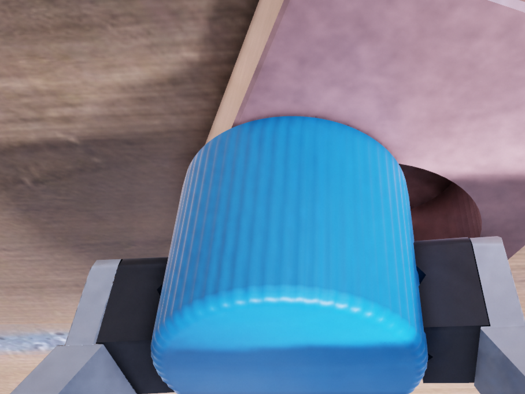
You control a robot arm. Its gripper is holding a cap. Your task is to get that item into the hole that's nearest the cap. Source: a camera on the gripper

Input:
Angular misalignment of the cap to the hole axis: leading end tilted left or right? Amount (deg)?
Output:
left, 1°

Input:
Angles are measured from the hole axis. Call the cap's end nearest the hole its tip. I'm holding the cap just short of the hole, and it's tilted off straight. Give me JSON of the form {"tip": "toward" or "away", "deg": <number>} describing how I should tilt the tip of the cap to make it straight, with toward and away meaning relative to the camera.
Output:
{"tip": "toward", "deg": 4}

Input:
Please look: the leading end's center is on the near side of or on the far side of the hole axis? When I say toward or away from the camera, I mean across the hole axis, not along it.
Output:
near side

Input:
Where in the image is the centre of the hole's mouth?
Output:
[365, 234]

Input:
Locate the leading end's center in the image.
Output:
[295, 198]

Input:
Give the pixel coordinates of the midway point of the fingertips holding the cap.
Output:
[297, 262]

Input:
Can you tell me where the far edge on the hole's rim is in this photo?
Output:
[361, 290]

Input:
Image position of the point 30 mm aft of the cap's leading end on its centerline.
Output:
[289, 350]

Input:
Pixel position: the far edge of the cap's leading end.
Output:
[299, 263]

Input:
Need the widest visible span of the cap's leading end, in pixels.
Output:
223 px

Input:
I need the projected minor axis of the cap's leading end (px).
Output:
147 px

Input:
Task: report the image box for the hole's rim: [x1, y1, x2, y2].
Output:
[252, 161, 481, 289]

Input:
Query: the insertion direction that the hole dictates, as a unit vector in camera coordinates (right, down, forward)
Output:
[0.04, -0.72, 0.69]

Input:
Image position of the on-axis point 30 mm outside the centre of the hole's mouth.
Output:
[372, 383]

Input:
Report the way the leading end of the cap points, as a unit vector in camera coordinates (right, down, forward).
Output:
[0.03, -0.67, 0.74]

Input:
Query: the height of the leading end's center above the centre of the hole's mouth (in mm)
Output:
1.9 mm

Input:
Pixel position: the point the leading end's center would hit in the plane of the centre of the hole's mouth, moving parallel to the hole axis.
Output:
[295, 190]

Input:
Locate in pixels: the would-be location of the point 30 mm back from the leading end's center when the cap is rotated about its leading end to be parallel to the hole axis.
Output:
[287, 357]
